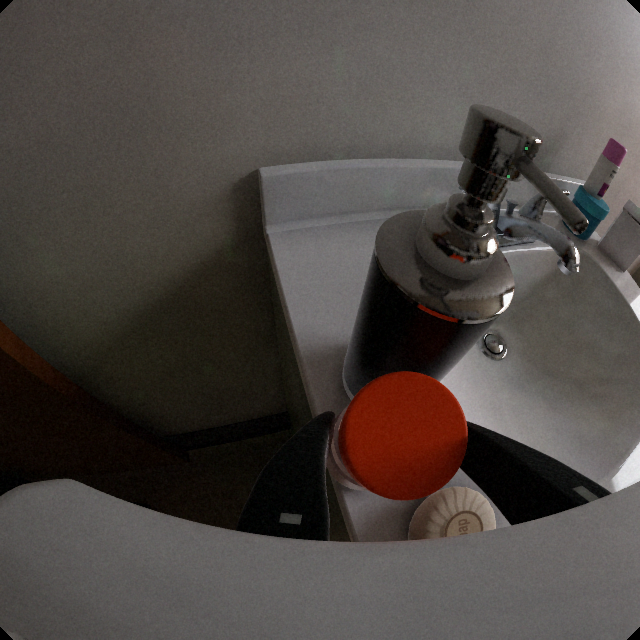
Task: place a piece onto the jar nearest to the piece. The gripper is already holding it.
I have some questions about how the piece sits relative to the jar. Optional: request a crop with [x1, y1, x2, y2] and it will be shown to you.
[300, 360, 500, 560]
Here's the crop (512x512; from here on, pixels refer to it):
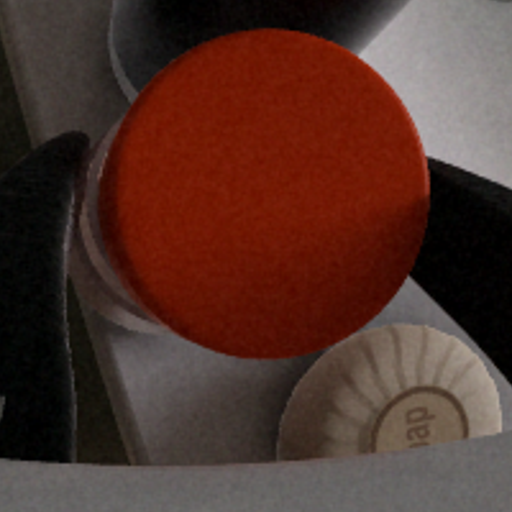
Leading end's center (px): [251, 200]
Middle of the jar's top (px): [205, 197]
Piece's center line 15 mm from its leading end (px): [274, 191]
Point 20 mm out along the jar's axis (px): [230, 175]
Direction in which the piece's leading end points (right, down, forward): [-0.01, 0.46, 0.89]
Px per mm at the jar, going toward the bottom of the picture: 4.6
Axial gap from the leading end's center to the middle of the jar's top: 25 mm
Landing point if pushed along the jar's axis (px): [216, 225]
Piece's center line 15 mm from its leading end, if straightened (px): [277, 180]
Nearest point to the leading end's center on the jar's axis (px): [238, 168]
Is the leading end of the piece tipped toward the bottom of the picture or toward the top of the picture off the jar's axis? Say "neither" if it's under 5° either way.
Up
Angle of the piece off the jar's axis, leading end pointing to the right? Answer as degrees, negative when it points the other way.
2
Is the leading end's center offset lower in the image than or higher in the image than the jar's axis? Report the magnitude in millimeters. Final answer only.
Lower, 6 mm
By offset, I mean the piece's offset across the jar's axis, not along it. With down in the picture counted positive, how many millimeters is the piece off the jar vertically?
6 mm
